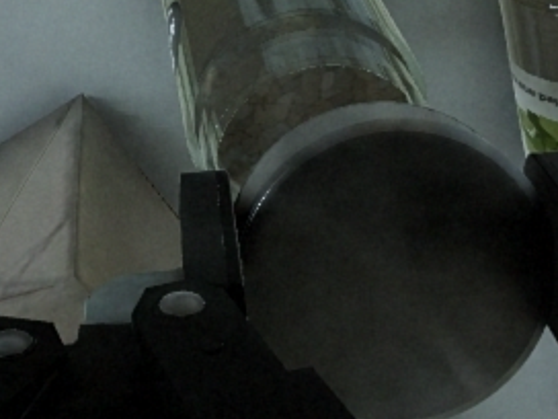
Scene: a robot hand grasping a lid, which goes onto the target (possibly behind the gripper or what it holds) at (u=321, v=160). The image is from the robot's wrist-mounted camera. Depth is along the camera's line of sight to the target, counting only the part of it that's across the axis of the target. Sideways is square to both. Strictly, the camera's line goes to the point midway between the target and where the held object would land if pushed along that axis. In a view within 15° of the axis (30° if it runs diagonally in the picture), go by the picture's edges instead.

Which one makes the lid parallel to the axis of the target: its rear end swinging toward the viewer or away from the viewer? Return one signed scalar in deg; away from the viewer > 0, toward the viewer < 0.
19

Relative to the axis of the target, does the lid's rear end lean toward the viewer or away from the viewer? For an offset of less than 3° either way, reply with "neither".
toward

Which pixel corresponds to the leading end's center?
(377, 251)

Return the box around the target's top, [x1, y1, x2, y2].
[205, 56, 437, 255]

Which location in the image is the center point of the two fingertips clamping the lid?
(372, 219)

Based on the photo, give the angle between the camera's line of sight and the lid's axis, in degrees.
20°

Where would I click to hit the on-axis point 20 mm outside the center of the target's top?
(346, 229)

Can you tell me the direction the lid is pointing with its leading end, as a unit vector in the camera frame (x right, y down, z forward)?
[0.01, -0.18, 0.98]

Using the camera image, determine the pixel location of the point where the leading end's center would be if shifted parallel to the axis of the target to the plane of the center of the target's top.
(340, 157)
